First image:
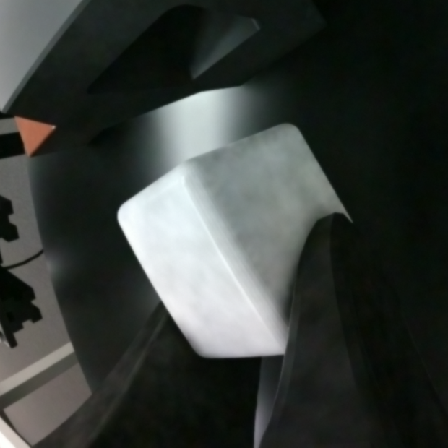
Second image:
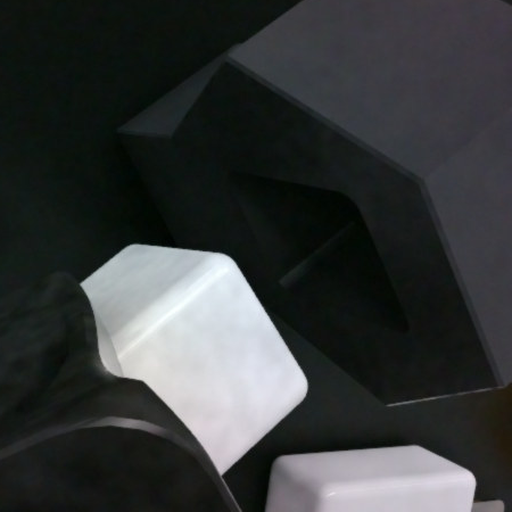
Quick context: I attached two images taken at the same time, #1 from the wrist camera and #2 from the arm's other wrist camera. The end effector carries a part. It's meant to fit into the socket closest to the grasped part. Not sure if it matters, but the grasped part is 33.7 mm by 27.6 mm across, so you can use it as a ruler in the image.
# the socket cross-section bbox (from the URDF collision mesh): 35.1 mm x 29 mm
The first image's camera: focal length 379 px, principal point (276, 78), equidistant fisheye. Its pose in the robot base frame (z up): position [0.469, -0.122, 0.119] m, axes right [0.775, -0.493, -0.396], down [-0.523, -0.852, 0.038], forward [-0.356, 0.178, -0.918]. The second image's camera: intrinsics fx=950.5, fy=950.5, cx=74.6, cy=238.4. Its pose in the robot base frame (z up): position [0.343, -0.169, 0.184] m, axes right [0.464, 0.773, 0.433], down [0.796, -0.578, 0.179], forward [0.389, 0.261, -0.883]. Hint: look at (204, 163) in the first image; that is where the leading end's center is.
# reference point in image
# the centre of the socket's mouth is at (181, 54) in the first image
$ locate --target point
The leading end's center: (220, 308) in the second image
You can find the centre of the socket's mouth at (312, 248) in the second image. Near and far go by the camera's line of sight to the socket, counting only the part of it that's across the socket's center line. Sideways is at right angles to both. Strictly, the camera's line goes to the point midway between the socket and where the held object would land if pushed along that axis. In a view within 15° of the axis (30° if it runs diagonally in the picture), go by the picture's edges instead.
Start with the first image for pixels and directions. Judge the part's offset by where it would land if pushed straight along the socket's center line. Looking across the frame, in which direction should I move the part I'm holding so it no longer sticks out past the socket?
To the right.
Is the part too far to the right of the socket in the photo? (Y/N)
N
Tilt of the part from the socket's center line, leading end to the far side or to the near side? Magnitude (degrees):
2 degrees to the far side
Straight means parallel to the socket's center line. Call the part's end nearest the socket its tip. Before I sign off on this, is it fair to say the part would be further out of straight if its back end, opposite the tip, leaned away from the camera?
No
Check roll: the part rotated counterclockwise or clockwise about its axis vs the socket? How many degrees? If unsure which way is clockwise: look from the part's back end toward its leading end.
9 degrees counterclockwise
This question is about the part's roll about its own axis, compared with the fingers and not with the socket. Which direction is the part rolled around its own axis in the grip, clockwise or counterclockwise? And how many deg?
8 degrees counterclockwise
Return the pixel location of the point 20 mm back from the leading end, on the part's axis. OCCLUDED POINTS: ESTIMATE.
(254, 251)
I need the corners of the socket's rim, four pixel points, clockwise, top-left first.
(80, 95), (175, 1), (269, 22), (185, 85)
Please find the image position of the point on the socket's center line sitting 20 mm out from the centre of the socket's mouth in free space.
(226, 139)
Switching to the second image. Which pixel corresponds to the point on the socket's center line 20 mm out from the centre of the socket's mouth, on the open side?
(229, 316)
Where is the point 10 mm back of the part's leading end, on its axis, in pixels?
(176, 346)
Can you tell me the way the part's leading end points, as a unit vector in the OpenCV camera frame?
[0.76, -0.59, 0.28]
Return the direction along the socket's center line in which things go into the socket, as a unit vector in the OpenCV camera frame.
[0.77, -0.58, 0.26]
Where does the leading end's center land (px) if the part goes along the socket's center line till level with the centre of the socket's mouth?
(316, 229)
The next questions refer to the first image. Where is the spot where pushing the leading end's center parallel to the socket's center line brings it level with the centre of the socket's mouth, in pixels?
(156, 67)
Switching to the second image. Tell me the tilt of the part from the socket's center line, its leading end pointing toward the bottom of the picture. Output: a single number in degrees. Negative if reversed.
-1
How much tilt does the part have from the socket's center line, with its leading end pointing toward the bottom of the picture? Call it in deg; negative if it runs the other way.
-1
